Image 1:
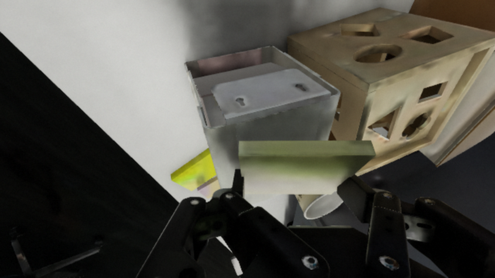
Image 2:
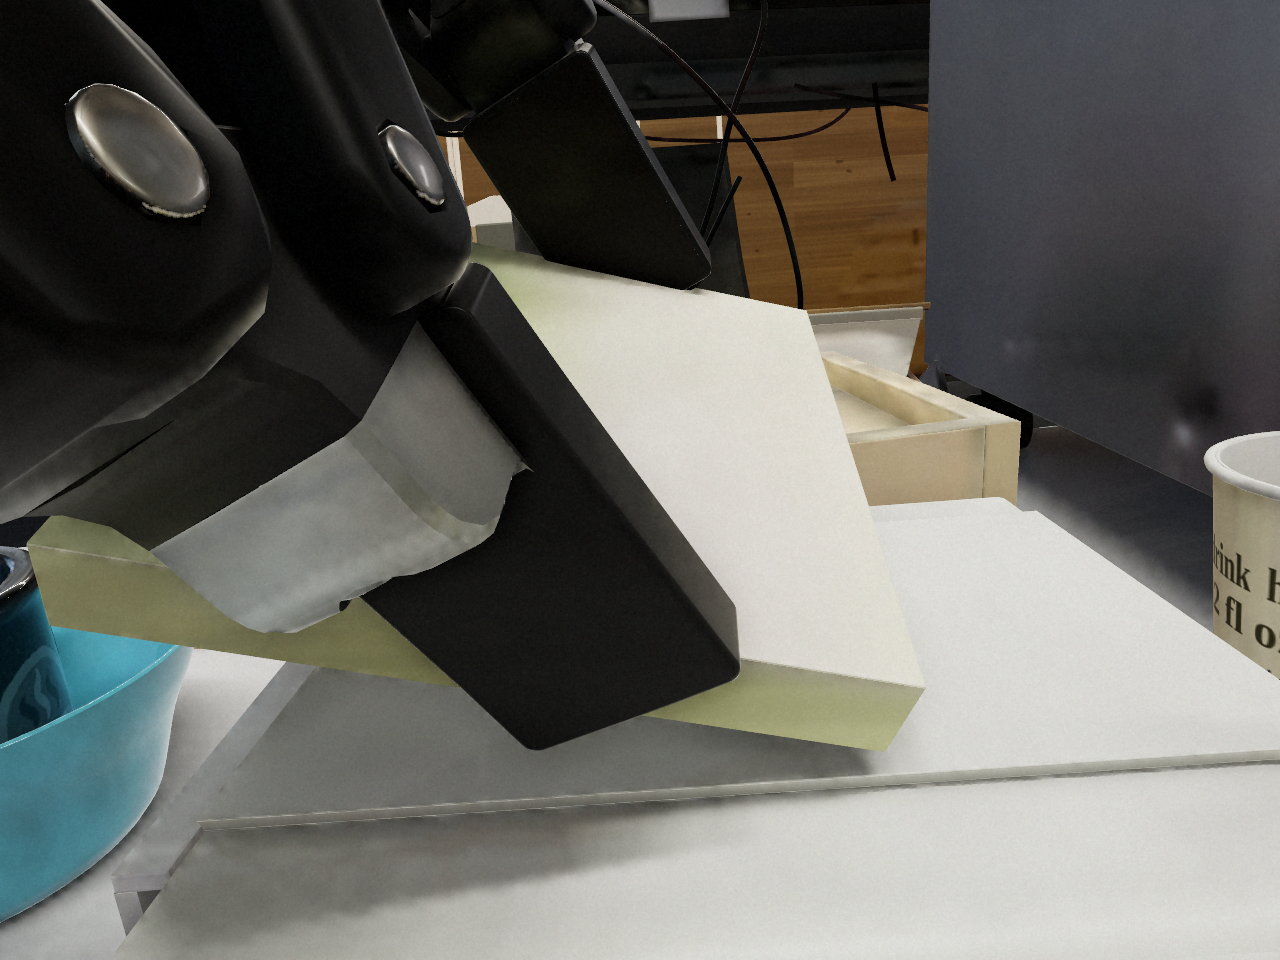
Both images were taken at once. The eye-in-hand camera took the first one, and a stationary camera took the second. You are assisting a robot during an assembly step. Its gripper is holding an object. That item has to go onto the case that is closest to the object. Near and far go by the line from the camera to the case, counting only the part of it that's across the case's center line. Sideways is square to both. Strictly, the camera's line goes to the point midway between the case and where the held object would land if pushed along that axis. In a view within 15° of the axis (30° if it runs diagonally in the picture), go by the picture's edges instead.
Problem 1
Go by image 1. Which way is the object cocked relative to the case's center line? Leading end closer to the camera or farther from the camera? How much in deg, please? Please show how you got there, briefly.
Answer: Leading end at x=293, y=166
10 mm back along its center line: x=294, y=179
If it were straight, that would be at x=300, y=176
The difference has a component of 0.7 px farther from the camera
At about 0.69 px/mm, that's 0.7 / 0.69 = 1.0 mm
Its back end leans asin(1.0 / 10) = 6° that way, so its leading end points closer to the camera
Answer: Closer, 6°
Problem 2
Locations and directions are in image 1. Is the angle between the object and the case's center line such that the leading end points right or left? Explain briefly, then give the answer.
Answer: Leading end at x=293, y=166
10 mm back along its center line: x=294, y=179
If it were straight, that would be at x=300, y=176
The difference has a component of 6.0 px left
At about 1.39 px/mm, that's 6.0 / 1.39 = 4.3 mm
Its back end leans asin(4.3 / 10) = 25° that way, so its leading end points right
Answer: Right
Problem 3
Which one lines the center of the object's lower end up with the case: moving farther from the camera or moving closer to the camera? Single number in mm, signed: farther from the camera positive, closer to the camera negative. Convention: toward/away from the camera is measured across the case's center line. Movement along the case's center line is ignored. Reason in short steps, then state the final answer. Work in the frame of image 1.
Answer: Image 1: leading end at x=293, y=166, case at x=281, y=159
Image 2: leading end at x=536, y=452, case at x=714, y=612
Let g be the gap along the axis, d the offset away from image 1's camera, and s the offset to the right in image 1
s ≈ 4.9 mm
In image 1 it looks 8.8 mm out along the axis: 0.82 g + 0.57 d - 0.01 s = 8.8
In image 2 it looks -21.6 mm across the axis (right is positive): 0.88 d - 0.47 s = -21.6
Solving: g = 26.0 mm, d = -21.9 mm
Answer: 21.9
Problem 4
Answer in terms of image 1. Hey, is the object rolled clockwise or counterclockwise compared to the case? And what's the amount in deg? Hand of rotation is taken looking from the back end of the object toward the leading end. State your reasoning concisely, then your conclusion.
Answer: Across its leading end, its midline runs from x=241, y=166 to x=345, y=166
Matched to the case, that would run from x=241, y=166 to x=345, y=166
So it's rolled about 0°
Answer: 0°
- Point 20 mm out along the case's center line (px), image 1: x=292, y=176
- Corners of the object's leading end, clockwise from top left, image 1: x=238, y=140, x=371, y=140, x=329, y=183, x=244, y=183
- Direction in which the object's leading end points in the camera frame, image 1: [0.01, -0.85, 0.52]
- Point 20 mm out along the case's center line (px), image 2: x=707, y=476
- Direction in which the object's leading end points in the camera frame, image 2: [-0.20, 0.78, 0.59]
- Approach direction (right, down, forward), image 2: [0.07, 0.96, 0.27]
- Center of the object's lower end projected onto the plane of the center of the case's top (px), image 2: x=557, y=637
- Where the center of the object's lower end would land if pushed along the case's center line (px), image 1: x=278, y=144
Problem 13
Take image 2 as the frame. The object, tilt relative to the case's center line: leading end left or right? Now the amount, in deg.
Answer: Left, 15°
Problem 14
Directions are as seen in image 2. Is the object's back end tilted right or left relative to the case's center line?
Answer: Right
